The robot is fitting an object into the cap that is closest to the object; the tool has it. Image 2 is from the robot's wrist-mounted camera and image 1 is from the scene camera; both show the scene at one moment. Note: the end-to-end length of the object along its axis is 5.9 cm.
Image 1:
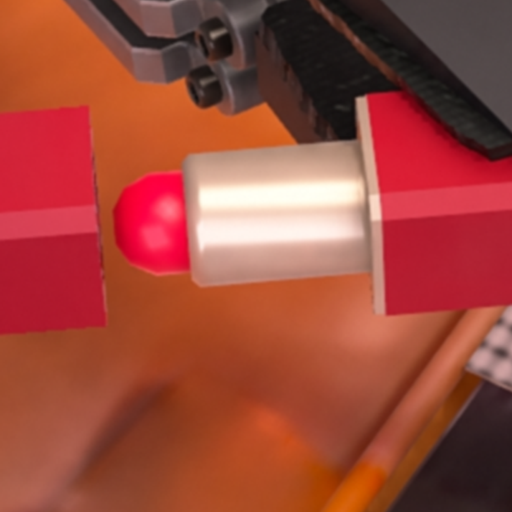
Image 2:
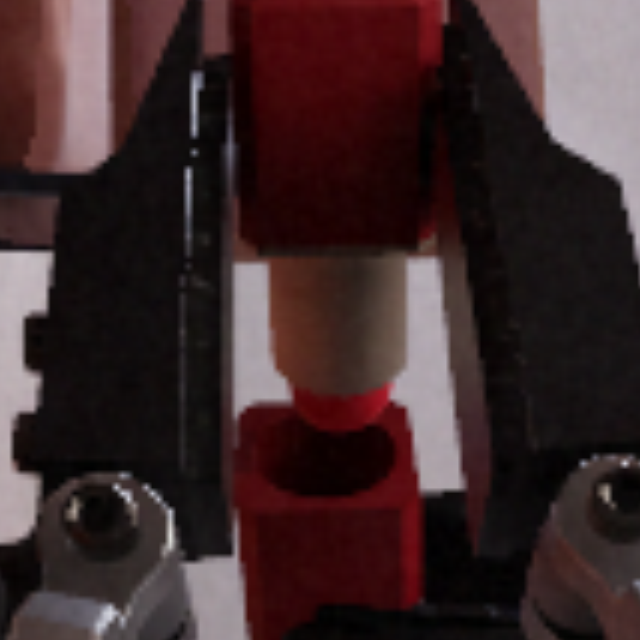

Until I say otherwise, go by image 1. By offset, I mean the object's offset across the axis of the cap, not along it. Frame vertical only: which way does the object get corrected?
Toward the top
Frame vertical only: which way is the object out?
Toward the bottom
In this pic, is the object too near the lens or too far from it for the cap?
Too near
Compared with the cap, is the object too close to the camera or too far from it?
Too close
